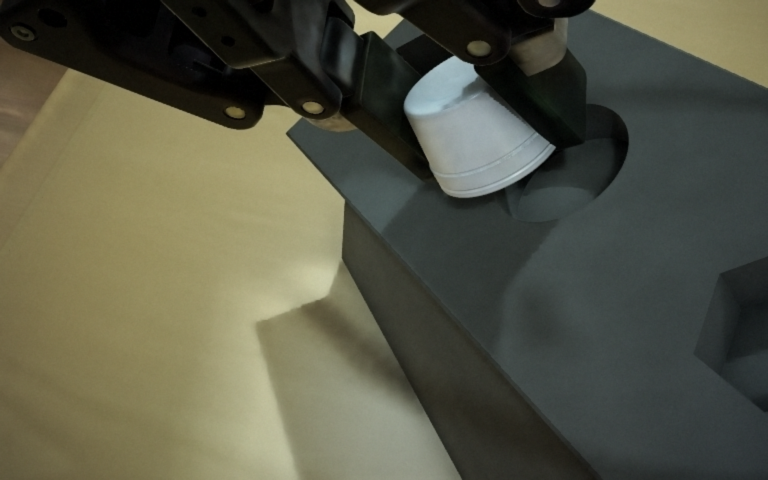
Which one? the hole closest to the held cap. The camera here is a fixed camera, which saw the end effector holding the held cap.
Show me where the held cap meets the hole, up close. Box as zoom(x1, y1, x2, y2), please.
zoom(360, 40, 720, 400)
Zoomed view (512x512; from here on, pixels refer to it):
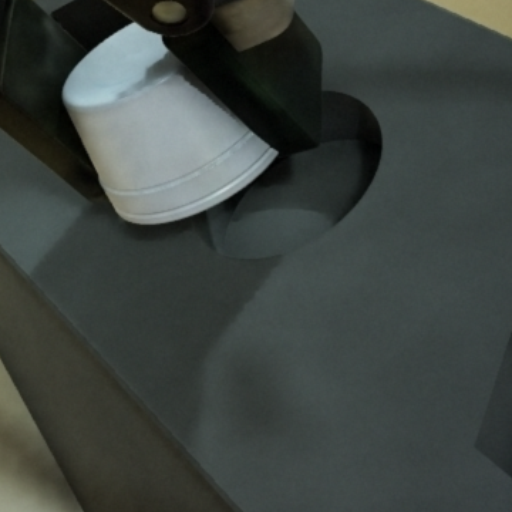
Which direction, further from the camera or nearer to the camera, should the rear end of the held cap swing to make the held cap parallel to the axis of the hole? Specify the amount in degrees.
nearer, 14°
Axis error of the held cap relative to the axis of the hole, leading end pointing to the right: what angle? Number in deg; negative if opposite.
-7
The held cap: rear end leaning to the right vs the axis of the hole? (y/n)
yes
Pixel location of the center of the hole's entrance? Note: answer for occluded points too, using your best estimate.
(281, 172)
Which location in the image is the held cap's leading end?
(200, 164)
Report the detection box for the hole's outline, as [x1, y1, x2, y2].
[188, 90, 381, 258]
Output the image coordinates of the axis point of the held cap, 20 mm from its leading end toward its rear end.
(146, 68)
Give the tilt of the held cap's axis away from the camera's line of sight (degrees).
64°
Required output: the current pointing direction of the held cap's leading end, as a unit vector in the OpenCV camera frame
[0.49, 0.74, 0.45]
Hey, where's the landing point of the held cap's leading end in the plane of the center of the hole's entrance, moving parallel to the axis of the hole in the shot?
(226, 198)
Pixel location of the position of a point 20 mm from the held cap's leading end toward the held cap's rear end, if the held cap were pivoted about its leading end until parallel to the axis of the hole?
(141, 88)
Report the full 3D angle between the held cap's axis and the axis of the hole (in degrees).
15°
